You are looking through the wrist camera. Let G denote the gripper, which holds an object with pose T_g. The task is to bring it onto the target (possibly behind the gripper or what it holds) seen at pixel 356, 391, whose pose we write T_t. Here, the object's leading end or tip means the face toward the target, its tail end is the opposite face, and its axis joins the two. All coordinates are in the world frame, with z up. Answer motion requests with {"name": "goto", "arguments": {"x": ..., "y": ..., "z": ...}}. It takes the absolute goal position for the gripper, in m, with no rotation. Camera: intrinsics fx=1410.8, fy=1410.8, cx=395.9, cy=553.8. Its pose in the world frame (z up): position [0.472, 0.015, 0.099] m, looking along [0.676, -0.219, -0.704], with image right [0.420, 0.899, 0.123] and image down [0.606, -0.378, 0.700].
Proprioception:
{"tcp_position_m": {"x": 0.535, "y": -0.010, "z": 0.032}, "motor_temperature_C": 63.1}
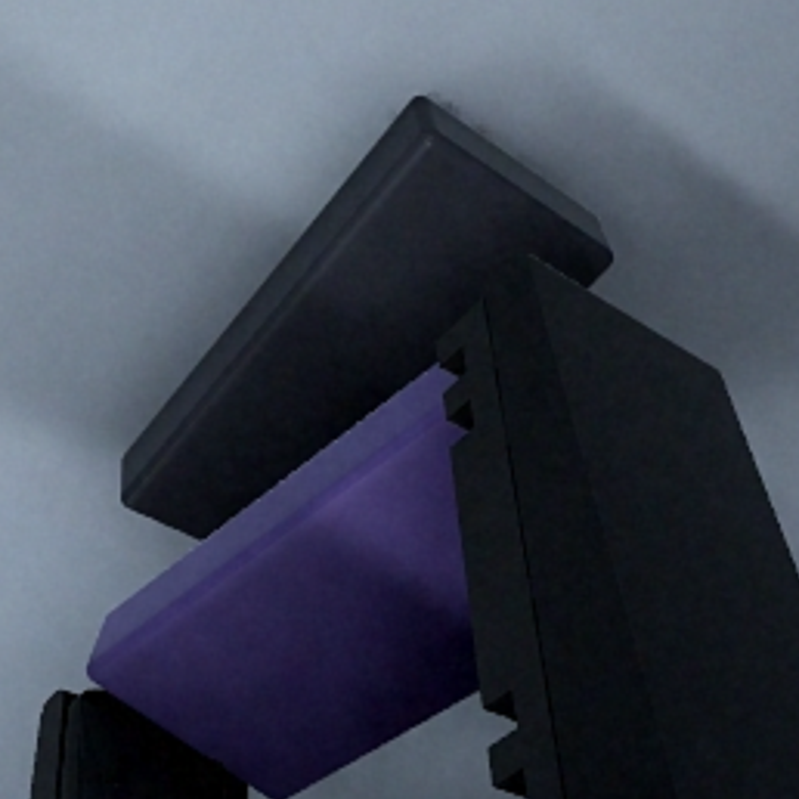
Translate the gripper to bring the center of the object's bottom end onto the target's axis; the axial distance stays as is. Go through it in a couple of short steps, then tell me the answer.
Now at {"x": 0.535, "y": -0.010, "z": 0.032}
Move by {"x": 0.002, "y": -0.001, "z": 0.000}
x: 0.535 + 0.002 = 0.537
y: -0.010 - 0.001 = -0.011
z: 0.032 + 0.000 = 0.032
Final answer: {"name": "goto", "arguments": {"x": 0.537, "y": -0.011, "z": 0.032}}
